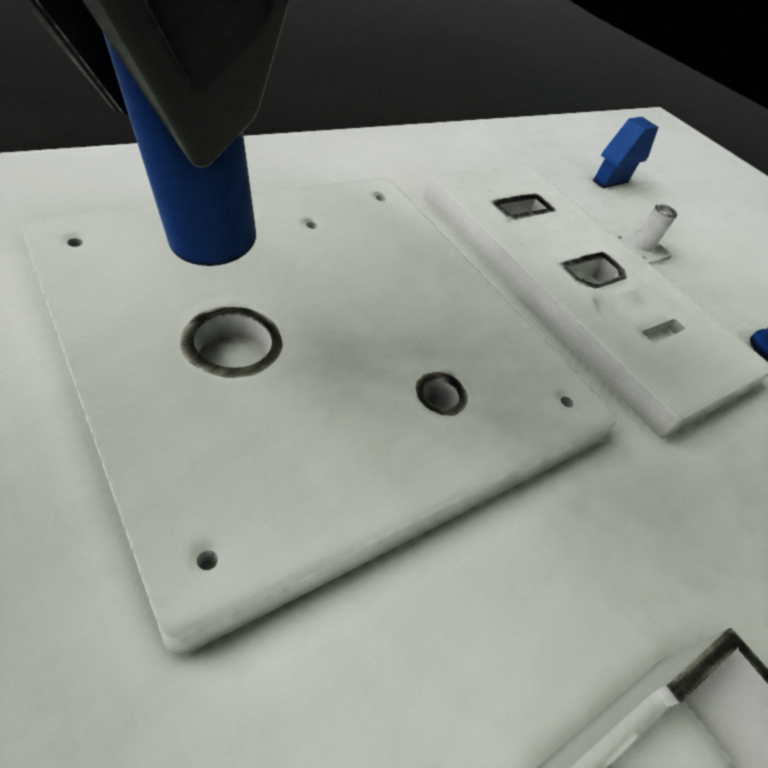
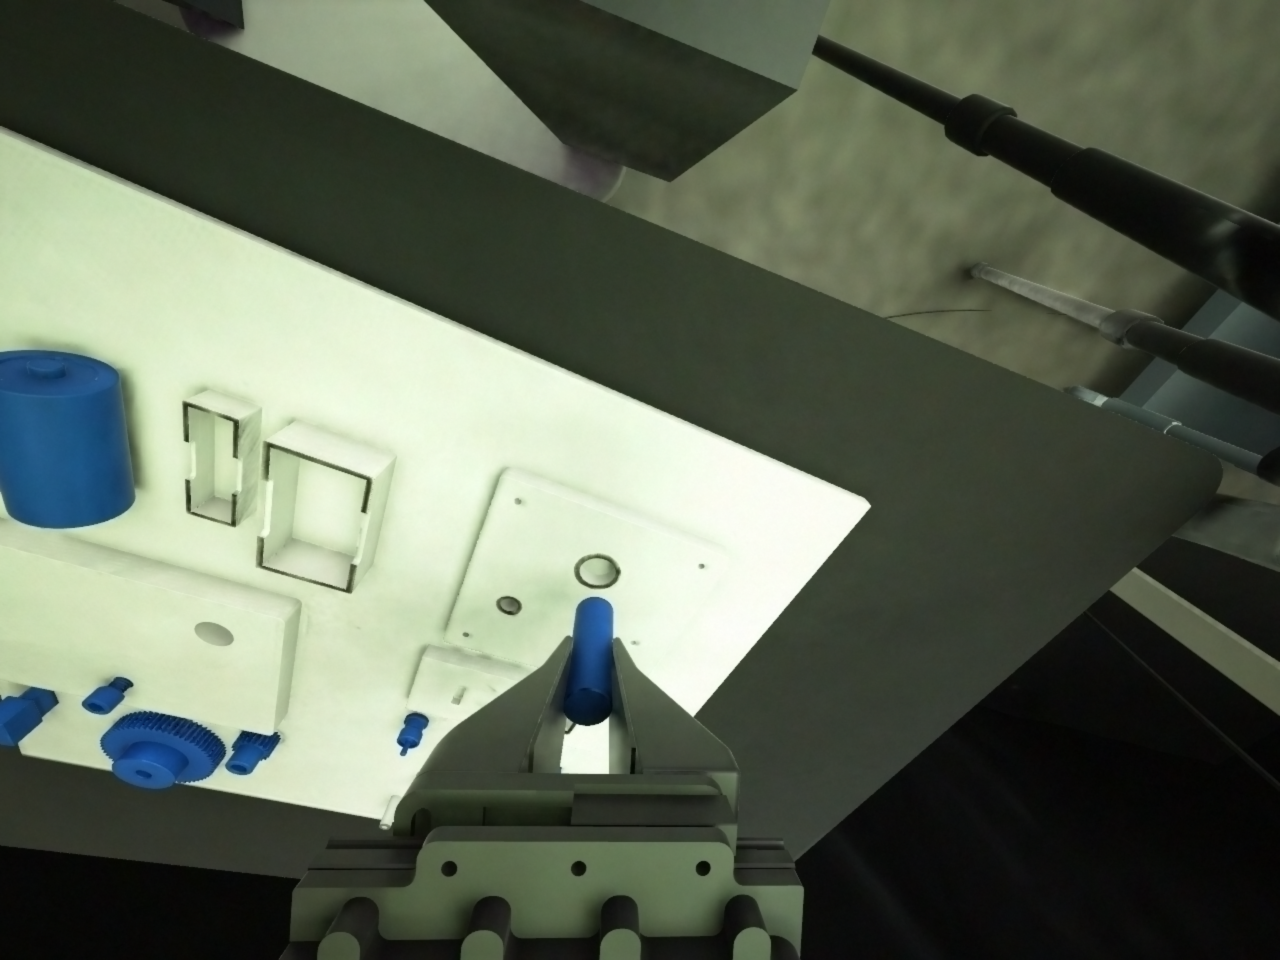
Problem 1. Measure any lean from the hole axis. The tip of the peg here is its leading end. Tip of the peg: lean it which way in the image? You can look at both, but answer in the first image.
Left

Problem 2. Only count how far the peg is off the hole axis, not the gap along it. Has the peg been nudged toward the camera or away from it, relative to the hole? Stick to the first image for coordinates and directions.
Toward it

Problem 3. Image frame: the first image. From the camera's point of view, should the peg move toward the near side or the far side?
Toward the far side.

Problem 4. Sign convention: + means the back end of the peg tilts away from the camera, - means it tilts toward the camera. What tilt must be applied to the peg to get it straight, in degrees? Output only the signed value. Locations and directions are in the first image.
+6

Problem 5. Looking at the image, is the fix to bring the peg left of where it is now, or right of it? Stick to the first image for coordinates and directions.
The fix is to bring it right.

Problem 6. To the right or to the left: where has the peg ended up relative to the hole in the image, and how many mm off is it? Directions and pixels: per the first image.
To the left, 3.9 mm
